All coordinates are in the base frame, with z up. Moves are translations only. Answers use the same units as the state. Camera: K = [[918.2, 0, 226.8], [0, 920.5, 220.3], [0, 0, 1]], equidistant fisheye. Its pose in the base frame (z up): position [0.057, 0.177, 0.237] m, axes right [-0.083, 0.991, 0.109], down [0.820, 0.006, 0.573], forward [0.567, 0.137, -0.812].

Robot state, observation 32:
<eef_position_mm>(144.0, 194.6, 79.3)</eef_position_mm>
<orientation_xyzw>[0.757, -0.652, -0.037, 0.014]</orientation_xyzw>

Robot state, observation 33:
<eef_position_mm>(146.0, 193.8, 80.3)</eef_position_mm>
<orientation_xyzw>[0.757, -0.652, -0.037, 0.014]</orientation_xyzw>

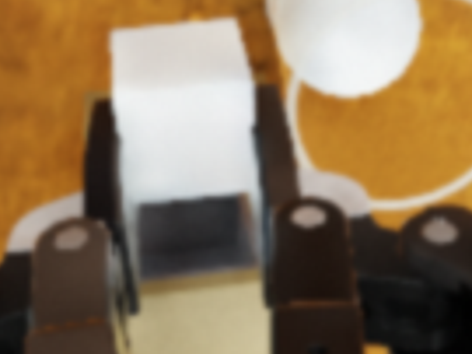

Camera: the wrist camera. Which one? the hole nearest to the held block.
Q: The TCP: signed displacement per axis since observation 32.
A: (2.0, -0.8, 1.0)
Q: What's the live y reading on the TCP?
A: 193.8 mm
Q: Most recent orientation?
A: [0.757, -0.652, -0.037, 0.014]
